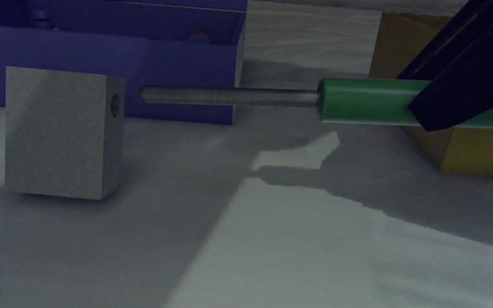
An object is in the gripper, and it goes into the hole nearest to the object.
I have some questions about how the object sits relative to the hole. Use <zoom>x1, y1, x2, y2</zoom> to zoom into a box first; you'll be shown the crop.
<zoom>80, 0, 270, 190</zoom>
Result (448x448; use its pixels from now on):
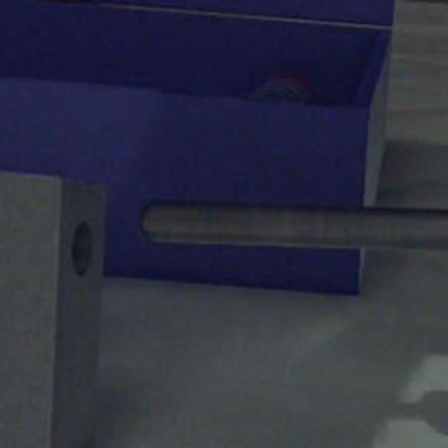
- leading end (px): x=142, y=219
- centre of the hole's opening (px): x=82, y=248
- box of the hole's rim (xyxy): [71, 221, 92, 276]
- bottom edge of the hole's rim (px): x=81, y=276
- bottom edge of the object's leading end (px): x=142, y=238
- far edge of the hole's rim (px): x=92, y=249
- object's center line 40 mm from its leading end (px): x=420, y=229
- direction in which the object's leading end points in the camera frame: [-1.00, -0.04, 0.03]
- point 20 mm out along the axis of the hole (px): x=217, y=261
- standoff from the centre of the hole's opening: 9.3 mm
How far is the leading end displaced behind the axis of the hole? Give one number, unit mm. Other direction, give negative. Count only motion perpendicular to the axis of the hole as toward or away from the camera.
-2.4
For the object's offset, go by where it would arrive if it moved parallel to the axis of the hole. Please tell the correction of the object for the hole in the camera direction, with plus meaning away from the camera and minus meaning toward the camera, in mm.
+2.4 mm
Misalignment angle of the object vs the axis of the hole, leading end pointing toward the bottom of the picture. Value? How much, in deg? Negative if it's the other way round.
3
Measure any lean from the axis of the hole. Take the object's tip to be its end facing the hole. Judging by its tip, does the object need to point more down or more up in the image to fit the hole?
up
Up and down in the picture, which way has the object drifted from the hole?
Up
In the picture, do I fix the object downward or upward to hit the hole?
Fix it downward in the picture.
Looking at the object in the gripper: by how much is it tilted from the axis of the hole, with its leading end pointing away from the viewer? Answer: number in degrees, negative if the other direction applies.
0
